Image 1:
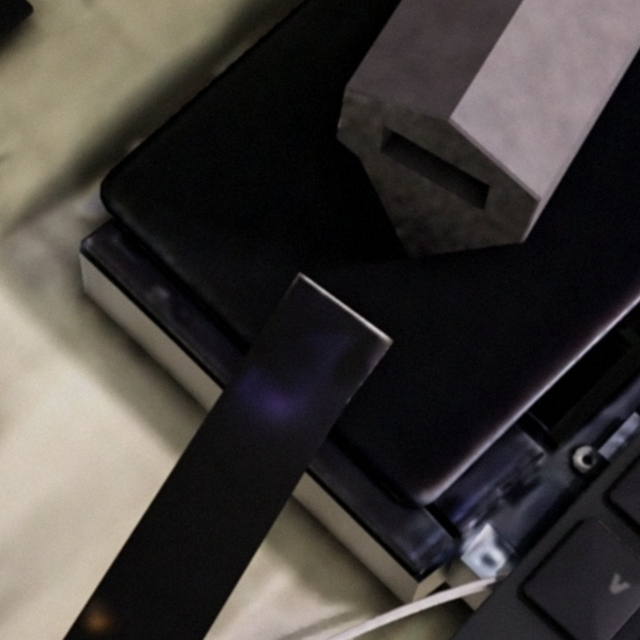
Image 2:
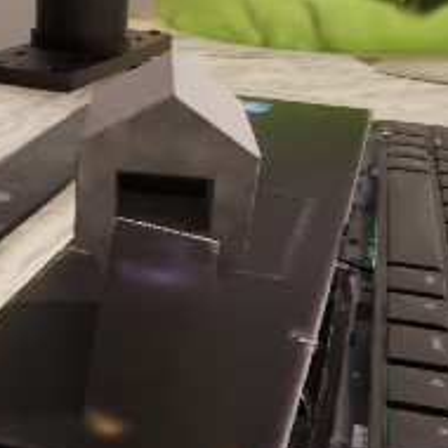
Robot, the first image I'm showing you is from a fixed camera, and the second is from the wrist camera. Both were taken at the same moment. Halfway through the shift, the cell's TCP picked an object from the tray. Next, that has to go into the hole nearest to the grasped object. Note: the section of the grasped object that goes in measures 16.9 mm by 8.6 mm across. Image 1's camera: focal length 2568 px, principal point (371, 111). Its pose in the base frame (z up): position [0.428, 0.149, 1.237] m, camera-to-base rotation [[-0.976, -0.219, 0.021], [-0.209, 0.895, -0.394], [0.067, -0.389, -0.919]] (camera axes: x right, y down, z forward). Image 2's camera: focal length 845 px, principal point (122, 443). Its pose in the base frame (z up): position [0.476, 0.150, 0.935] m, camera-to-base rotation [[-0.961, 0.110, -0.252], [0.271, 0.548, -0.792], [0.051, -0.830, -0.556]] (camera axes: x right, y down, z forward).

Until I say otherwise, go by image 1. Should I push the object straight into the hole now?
No. Turn the object 8 degrees anticlockwise, as seen from its rear end. Then slide it straight in.

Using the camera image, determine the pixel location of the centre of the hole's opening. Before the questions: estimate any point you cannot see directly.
(434, 168)

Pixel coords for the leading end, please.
(344, 310)

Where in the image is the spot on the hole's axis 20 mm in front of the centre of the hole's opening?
(366, 277)

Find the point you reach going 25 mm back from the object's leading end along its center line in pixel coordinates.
(252, 455)

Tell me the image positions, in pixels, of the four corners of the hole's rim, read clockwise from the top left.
(383, 125), (491, 187), (483, 211), (377, 150)

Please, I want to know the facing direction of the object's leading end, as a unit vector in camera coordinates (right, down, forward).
[0.51, -0.79, 0.34]

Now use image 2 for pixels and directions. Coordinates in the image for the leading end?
(162, 253)

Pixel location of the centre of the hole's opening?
(163, 202)

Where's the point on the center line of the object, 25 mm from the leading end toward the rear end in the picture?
(160, 327)

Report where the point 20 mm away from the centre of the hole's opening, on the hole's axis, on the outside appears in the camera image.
(163, 241)

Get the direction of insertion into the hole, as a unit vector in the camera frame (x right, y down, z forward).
[0.04, -0.55, 0.83]

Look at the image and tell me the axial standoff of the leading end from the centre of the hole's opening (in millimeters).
26.1

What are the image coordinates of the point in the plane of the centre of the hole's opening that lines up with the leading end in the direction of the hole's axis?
(163, 200)

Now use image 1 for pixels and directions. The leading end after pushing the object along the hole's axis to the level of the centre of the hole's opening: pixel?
(433, 167)
